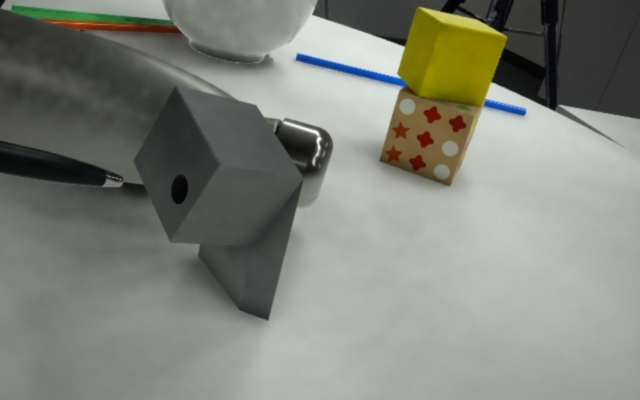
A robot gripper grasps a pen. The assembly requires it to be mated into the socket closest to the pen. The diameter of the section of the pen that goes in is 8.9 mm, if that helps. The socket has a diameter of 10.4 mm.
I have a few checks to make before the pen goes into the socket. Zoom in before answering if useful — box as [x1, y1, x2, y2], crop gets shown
[0, 40, 230, 270]
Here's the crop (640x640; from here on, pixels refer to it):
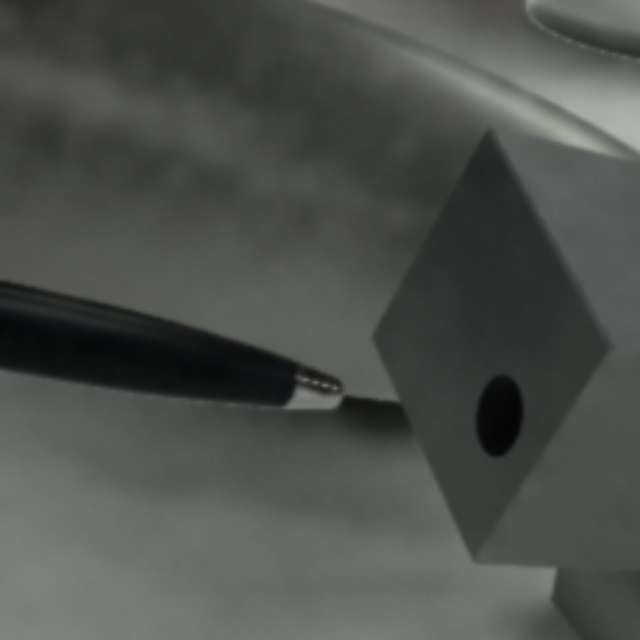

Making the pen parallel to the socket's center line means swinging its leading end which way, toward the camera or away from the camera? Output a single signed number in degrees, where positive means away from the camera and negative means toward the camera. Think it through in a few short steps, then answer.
Leading end at (337, 394)
30 mm back along its center line: (75, 340)
If it were straight, that would be at (68, 363)
The difference has a component of 3.2 px toward the camera
At about 3.68 px/mm, that's 3.2 / 3.68 = 0.9 mm
Its tail end leans asin(0.9 / 30) = 2° that way, so its leading end points away from the camera
So: -2

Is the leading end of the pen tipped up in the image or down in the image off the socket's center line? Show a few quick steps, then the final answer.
Leading end at (337, 394)
30 mm back along its center line: (75, 340)
If it were straight, that would be at (68, 363)
The difference has a component of 23.2 px up in the image
At about 9.73 px/mm, that's 23.2 / 9.73 = 2.4 mm
Its tail end leans asin(2.4 / 30) = 5° that way, so its leading end points down in the image
So: Down

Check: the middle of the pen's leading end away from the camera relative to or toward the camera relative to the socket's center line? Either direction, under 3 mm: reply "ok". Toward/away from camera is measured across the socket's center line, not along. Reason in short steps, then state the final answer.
Leading end at (337, 394), socket at (499, 415)
Gap along the axis ≈ 22.8 mm
Pushed straight in, it lands at (507, 413)
Its miss has a component of 7.6 px toward the camera
Scale that way ≈ 4.43 px/mm
Offset = 7.6 / 4.43 = 1.7 mm
So: ok
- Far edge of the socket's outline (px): (476, 413)
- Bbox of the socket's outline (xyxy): [476, 374, 522, 457]
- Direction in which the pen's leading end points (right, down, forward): [0.67, 0.16, 0.73]
